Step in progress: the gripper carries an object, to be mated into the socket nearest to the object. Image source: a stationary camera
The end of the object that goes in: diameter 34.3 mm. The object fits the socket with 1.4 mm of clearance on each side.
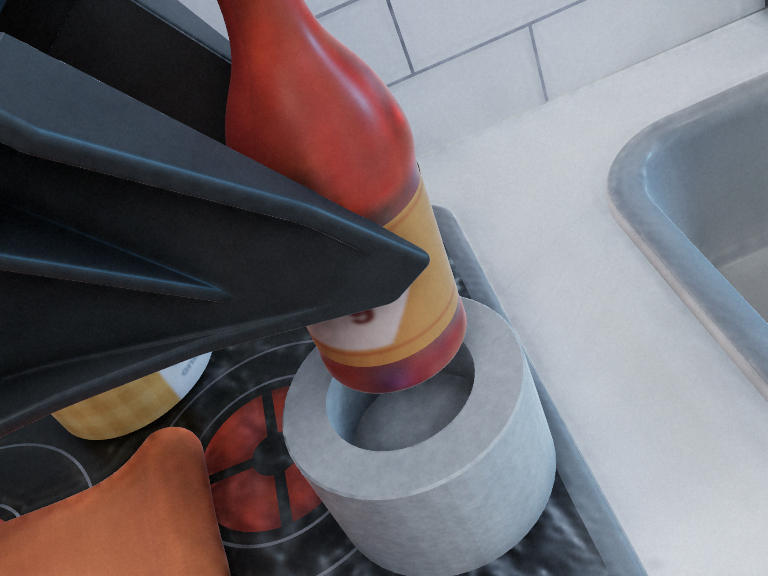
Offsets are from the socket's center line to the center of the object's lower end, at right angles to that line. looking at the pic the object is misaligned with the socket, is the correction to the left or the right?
to the left
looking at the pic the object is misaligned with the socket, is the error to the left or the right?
to the right
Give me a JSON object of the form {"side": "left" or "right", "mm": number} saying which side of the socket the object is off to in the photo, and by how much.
{"side": "right", "mm": 4.1}
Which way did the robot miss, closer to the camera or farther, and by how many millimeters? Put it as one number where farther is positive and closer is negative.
+2.9 mm
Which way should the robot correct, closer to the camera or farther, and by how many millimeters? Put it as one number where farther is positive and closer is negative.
-2.9 mm
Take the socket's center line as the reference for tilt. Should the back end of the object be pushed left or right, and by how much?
Left, 3°
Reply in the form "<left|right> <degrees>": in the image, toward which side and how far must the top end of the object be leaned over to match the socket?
left 3
